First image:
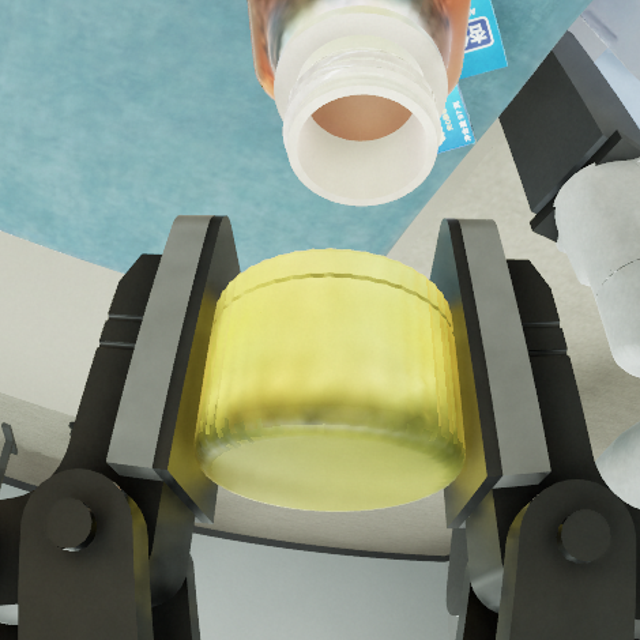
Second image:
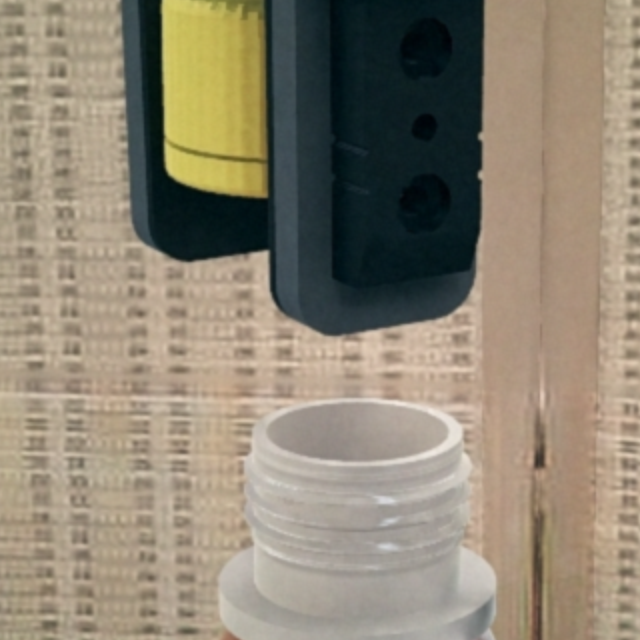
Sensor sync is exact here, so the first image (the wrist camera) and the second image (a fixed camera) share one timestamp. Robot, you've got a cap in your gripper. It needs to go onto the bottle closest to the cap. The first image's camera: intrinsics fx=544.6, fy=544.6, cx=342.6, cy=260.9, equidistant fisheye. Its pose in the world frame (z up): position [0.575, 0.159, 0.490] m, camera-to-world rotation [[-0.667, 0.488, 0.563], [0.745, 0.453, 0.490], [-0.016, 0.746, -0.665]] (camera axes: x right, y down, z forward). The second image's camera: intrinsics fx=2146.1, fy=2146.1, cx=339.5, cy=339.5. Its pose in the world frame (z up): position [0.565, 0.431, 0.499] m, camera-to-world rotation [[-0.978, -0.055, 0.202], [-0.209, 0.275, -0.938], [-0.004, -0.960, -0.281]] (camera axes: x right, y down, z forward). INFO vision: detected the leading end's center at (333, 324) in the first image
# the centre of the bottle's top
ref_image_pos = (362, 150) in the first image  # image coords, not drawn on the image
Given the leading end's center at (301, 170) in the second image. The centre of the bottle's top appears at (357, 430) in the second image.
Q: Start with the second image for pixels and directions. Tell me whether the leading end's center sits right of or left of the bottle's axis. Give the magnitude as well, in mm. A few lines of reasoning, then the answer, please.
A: Leading end at (301, 170), bottle at (357, 430)
Gap along the axis ≈ 31.1 mm
Pushed straight on, it lands at (303, 428)
Its miss has a component of 54.0 px left
Scale that way ≈ 8.47 px/mm
Offset = 54.0 / 8.47 = 6.4 mm
=> Left, 6.4 mm
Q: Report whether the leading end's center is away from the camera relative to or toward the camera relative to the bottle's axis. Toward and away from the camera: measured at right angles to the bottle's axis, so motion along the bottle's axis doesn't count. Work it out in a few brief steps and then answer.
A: The second image: leading end at (301, 170), bottle at (357, 430)
The first image: leading end at (333, 324), bottle at (362, 150)
Let g be the gap along the axis, d the offset away from the second image's camera, and s the offset to the right in the second image
s ≈ -6.4 mm
In the second image it looks 29.7 mm out along the axis: 0.95 g + 0.32 d = 29.7
In the first image it looks -4.2 mm across the axis (right is positive): -0.85 d + 0.52 s = -4.2
Solving: g = 30.9 mm, d = 1.0 mm
=> Away
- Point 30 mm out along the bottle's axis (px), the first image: (364, 295)
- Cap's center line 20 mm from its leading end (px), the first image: (329, 469)
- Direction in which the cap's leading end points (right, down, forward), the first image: [0.01, -0.75, 0.66]
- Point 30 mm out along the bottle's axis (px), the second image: (357, 180)
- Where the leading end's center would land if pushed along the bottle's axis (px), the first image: (338, 174)
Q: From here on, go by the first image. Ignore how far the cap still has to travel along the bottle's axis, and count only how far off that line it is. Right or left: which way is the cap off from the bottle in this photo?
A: It's off to the left.
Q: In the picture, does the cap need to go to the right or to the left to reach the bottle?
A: It needs to go to the right.
